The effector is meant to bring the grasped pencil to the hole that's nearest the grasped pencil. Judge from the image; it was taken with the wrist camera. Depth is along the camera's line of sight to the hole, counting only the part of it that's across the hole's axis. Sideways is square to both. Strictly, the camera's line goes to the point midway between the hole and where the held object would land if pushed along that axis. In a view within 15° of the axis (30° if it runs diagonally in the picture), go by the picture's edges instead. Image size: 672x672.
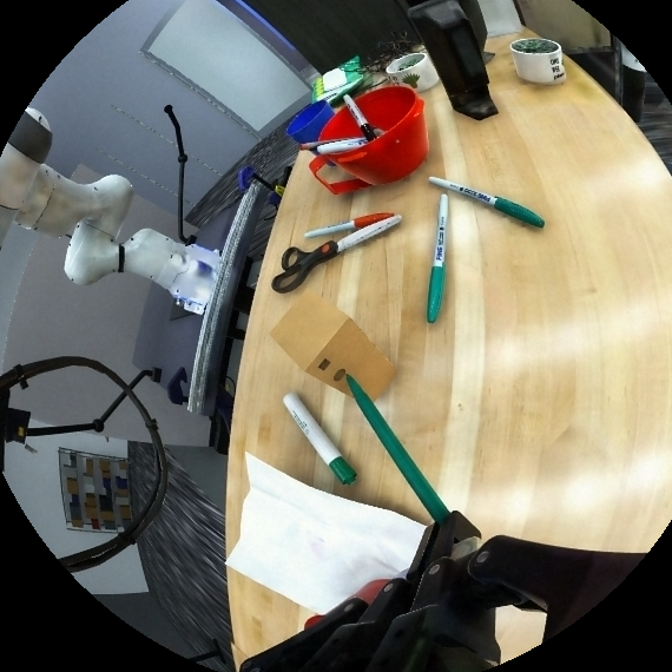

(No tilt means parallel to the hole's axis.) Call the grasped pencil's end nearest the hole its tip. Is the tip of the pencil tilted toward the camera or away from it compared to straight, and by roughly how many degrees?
Away from the camera, 7°
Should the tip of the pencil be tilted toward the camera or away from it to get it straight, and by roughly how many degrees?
Toward the camera, 7°
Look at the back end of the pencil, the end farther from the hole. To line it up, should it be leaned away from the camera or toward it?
Away
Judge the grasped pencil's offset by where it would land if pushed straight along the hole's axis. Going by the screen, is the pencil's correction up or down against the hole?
The correction is down on the screen.
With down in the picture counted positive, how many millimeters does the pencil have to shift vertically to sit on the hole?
3 mm
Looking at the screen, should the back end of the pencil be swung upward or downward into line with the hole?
upward
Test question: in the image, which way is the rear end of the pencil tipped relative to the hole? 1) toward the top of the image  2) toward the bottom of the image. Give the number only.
2
